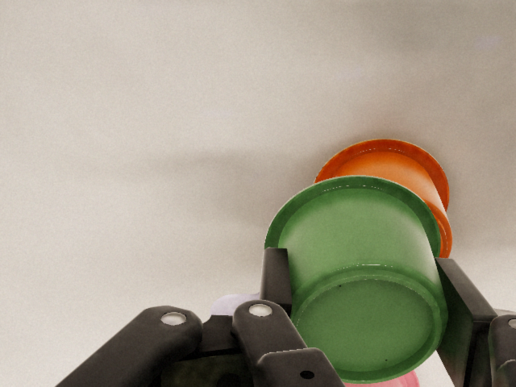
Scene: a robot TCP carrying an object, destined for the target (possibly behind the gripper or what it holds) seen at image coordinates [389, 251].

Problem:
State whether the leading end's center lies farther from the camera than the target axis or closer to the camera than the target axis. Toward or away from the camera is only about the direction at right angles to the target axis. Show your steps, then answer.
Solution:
Leading end at [350, 248], target at [389, 251]
Gap along the axis ≈ 5.2 mm
Pushed straight on, it lands at [349, 239]
Its miss has a component of 17.9 px closer to the camera
Scale that way ≈ 2.5 px/mm
Offset = 17.9 / 2.5 = 7.2 mm
=> closer
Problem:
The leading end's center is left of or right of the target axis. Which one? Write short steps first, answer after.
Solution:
Leading end at [350, 248], target at [389, 251]
Gap along the axis ≈ 5.2 mm
Pushed straight on, it lands at [349, 239]
Its miss has a component of 37.6 px left
Scale that way ≈ 3.12 px/mm
Offset = 37.6 / 3.12 = 12.1 mm
=> left
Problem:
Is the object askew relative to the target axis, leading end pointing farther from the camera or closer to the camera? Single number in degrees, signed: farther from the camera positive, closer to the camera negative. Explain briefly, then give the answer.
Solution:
If it were straight, the object would be seen about 36° from end-on
It's seen about 37° from end-on
Its tail end leans 37 - 36 = 1° farther from the camera, so its leading end points closer to the camera
=> -1
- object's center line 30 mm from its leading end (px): [362, 314]
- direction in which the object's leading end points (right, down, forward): [0.03, -0.52, 0.85]
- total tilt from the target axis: 2°
